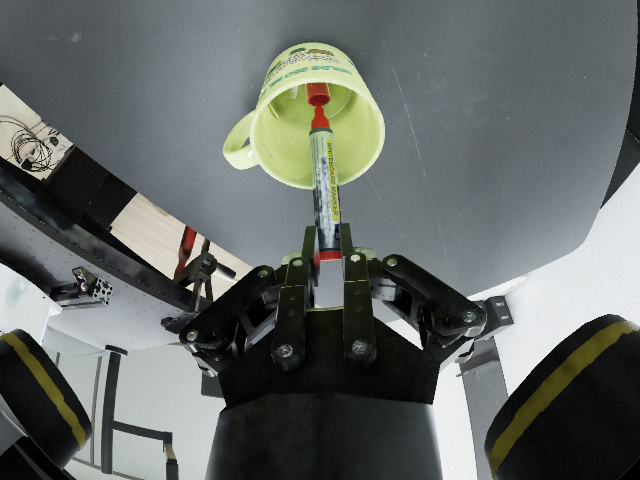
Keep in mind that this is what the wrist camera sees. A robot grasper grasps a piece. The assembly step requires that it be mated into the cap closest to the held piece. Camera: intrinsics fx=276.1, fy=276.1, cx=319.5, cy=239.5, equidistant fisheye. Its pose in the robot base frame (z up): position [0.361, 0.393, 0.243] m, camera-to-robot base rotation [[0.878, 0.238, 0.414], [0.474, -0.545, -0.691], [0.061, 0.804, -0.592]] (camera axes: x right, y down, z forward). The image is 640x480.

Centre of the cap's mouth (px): (318, 100)
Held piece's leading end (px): (318, 103)
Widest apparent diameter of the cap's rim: 20 px
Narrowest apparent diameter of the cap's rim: 11 px
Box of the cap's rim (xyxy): [309, 94, 328, 105]
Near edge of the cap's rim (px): (318, 94)
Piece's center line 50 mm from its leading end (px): (323, 161)
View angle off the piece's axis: 56 degrees
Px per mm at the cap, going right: 1.3
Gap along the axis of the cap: 2 mm
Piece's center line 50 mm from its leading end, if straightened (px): (327, 161)
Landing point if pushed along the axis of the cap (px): (318, 101)
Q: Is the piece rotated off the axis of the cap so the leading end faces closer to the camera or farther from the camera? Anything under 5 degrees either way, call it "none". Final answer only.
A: none
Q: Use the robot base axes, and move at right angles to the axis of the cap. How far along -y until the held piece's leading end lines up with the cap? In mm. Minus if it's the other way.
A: -1
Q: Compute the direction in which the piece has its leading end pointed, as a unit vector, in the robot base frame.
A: [-0.26, 0.44, -0.86]
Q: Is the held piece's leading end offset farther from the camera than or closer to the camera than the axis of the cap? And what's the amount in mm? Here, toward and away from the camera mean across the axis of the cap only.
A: Farther, 1 mm
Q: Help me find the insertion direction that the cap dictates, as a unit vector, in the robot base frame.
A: [-0.31, 0.41, -0.86]
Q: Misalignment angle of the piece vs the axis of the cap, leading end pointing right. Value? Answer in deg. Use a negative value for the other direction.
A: +3
